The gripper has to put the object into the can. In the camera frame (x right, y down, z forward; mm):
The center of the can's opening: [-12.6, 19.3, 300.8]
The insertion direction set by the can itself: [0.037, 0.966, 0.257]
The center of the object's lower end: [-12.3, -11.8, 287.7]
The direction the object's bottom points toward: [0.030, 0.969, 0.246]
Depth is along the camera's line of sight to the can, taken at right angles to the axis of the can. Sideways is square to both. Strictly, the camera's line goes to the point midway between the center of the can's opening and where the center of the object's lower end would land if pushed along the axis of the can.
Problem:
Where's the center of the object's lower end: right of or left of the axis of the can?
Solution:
right
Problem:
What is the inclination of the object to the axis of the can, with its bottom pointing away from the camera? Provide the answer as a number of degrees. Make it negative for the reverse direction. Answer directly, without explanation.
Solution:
-1
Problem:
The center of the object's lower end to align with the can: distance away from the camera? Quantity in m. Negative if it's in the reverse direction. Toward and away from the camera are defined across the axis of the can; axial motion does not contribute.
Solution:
+0.0047
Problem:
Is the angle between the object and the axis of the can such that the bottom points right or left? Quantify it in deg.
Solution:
0°
